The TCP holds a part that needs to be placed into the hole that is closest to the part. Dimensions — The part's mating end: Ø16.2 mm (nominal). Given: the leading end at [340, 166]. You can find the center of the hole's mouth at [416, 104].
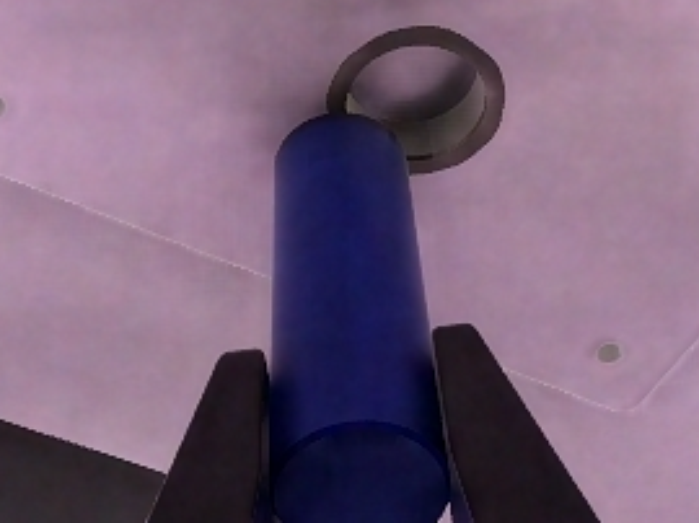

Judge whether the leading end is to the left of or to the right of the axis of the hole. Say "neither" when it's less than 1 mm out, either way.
left
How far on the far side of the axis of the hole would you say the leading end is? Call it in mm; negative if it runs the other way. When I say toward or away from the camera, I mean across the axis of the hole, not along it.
+6
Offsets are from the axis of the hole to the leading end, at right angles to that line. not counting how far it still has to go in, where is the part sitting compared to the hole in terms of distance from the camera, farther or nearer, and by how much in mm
farther, 6 mm
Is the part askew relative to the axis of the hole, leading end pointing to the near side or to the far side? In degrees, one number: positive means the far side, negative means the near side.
+4
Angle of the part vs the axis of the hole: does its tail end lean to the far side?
no
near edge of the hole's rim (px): [411, 45]
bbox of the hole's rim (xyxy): [346, 46, 486, 161]
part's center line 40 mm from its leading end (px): [353, 410]
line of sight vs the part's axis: 34 deg
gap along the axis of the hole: 3 mm
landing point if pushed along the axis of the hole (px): [339, 152]
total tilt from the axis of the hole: 4 deg
